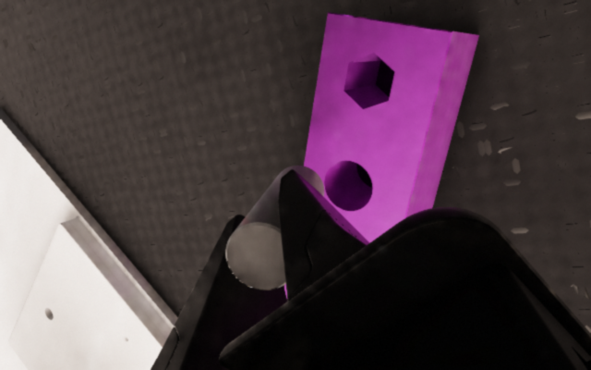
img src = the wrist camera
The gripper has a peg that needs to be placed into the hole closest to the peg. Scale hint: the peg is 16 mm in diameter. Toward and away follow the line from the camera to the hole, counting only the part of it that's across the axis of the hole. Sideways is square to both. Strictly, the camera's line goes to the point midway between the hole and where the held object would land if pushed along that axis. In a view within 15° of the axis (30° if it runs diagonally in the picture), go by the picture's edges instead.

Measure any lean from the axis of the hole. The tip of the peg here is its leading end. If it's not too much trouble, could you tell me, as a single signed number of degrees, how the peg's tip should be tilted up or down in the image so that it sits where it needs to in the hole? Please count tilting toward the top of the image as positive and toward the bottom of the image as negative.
-11°
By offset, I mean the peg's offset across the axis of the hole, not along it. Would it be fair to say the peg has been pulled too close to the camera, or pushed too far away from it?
pushed
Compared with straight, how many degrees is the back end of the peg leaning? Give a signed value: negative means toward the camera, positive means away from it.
-16°
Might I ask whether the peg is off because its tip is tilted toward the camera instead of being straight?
No
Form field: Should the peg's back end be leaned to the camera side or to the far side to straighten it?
The back end should be leaned 16° to the far side.
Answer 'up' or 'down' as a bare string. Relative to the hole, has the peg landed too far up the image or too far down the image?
up
